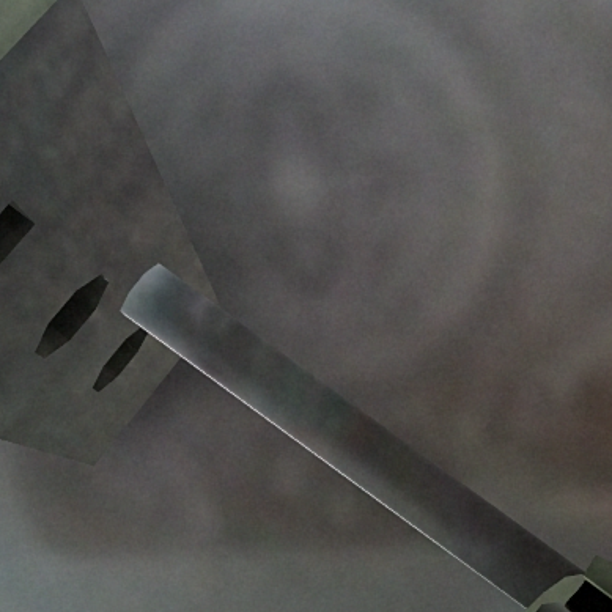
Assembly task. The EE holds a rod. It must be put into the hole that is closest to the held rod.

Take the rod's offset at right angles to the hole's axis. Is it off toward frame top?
Yes
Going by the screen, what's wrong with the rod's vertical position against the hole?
It's high
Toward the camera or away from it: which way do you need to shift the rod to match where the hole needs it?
Away
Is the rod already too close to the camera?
Yes
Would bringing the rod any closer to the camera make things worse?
Yes
